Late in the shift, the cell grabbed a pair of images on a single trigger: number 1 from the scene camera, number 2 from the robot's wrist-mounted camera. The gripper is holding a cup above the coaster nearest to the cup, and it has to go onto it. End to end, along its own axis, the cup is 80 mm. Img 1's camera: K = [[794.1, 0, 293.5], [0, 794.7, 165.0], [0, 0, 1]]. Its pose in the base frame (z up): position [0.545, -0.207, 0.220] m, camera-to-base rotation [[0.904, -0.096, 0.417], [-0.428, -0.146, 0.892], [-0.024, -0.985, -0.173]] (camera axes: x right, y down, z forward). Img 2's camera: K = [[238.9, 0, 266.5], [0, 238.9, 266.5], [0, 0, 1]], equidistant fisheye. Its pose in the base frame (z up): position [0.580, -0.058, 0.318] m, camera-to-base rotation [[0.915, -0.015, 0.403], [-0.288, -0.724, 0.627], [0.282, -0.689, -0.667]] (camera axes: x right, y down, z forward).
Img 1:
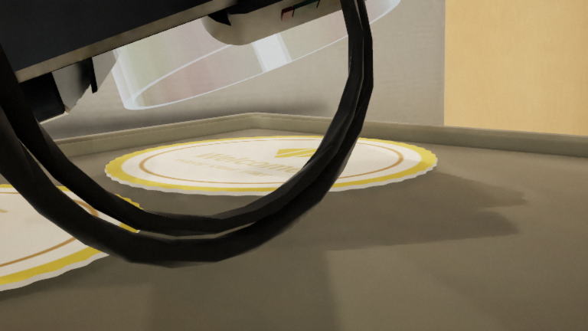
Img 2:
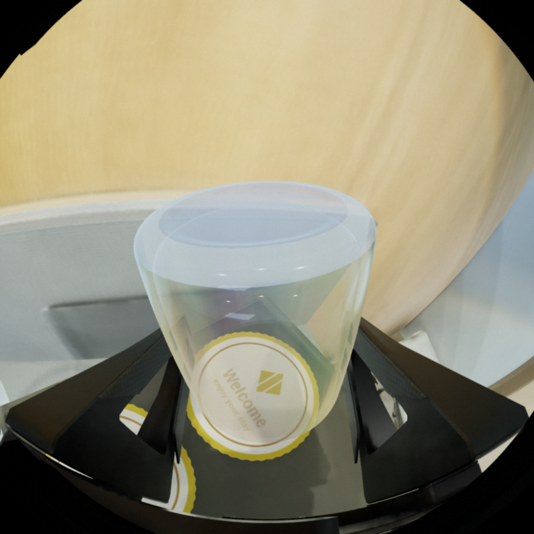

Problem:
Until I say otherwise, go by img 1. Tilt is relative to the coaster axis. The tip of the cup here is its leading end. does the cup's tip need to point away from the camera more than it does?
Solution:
yes

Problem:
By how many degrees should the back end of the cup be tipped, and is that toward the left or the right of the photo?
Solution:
20°, toward the right.

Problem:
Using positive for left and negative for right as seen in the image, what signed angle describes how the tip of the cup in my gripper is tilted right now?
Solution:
-20°

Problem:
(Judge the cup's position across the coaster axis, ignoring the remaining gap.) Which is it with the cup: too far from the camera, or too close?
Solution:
Too far from the camera, 3.0 mm.

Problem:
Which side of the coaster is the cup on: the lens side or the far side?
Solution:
the far side
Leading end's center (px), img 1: (263, 55)
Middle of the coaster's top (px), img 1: (272, 157)
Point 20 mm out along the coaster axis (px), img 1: (269, 75)
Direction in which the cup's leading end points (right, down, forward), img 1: [0.37, 0.93, 0.01]
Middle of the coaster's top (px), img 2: (255, 391)
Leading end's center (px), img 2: (266, 372)
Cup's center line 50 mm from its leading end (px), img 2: (259, 291)
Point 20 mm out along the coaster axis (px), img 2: (265, 381)
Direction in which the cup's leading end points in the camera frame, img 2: [0.04, 0.84, 0.54]
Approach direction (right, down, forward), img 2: [-0.28, 0.69, 0.67]
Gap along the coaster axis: 24.7 mm
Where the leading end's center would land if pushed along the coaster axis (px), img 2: (253, 386)
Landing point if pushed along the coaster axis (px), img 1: (266, 156)

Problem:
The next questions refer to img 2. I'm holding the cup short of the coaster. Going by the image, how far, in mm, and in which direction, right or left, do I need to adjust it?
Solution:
0.9 mm, right

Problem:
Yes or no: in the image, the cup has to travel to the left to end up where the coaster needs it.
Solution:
No

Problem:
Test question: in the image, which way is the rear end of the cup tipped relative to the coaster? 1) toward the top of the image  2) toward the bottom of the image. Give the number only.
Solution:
1

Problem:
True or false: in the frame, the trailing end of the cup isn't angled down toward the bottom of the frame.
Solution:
True
